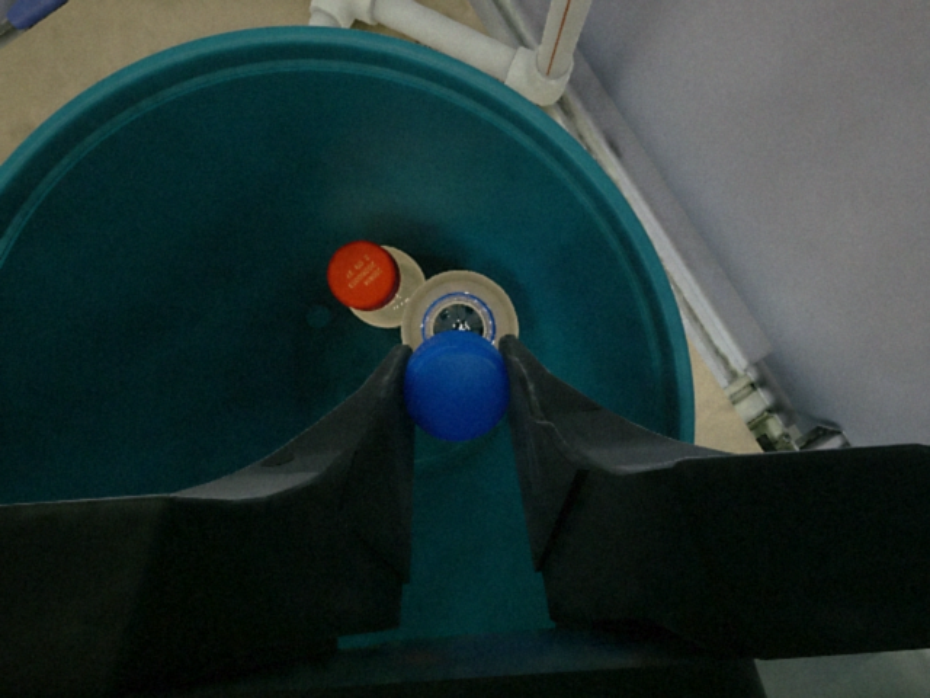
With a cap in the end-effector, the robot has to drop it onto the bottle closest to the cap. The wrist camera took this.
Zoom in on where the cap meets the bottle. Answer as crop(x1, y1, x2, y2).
crop(310, 240, 570, 500)
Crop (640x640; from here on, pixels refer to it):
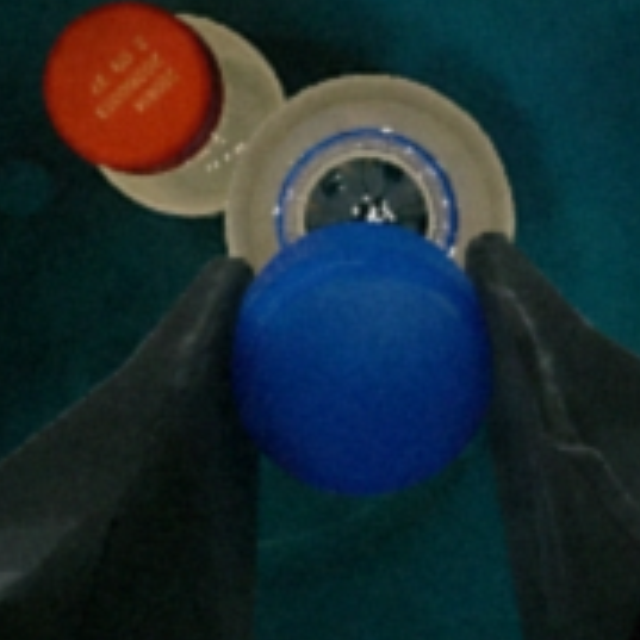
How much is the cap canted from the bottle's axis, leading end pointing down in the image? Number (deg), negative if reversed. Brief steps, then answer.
Leading end at (361, 342)
10 mm back along its center line: (363, 371)
If it were straight, that would be at (360, 351)
The difference has a component of 20.4 px down in the image
At about 8.78 px/mm, that's 20.4 / 8.78 = 2.3 mm
Its rear end leans asin(2.3 / 10) = 13° that way, so its leading end points up in the image
=> -13
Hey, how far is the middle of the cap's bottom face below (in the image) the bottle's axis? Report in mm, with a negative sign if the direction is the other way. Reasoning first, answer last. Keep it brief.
Leading end at (361, 342), bottle at (365, 219)
Gap along the axis ≈ 39.5 mm
Pushed straight on, it lands at (366, 316)
Its miss has a component of 97.5 px down in the image
Scale that way ≈ 6.33 px/mm
Offset = 97.5 / 6.33 = 15.4 mm
=> 15.4
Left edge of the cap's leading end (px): (236, 343)
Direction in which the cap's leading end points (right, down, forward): [-0.04, -0.27, 0.96]
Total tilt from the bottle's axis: 14°
